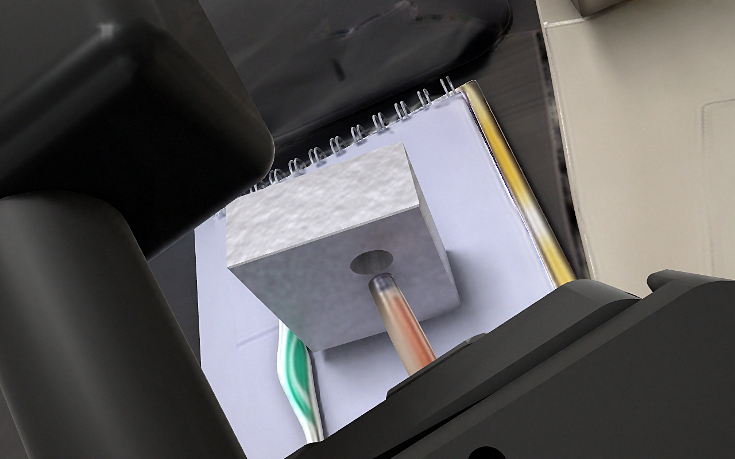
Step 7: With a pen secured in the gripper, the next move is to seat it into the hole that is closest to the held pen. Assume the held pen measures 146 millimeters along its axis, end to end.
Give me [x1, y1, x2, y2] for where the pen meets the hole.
[310, 220, 450, 360]
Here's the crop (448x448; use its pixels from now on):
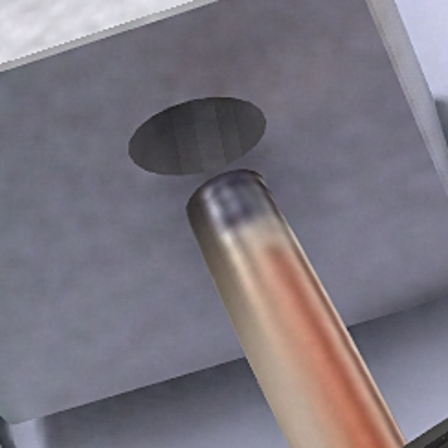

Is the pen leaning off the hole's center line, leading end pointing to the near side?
no

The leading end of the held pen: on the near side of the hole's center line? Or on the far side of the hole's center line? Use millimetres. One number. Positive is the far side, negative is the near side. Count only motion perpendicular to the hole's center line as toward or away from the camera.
8

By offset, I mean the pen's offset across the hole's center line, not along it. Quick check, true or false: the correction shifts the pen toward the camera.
True

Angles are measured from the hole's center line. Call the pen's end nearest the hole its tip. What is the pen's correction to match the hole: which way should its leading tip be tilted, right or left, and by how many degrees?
Right, 12.3 degrees

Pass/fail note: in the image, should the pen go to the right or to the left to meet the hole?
To the left

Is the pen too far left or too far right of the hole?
right

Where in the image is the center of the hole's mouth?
(197, 137)

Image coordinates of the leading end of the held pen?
(225, 198)

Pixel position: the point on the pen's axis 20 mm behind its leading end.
(296, 339)

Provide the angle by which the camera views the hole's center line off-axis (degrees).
56.2

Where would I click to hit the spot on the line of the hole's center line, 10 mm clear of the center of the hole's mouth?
(213, 217)

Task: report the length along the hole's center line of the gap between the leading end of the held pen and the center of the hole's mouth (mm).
3

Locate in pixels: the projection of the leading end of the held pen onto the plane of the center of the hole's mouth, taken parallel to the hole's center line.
(220, 174)
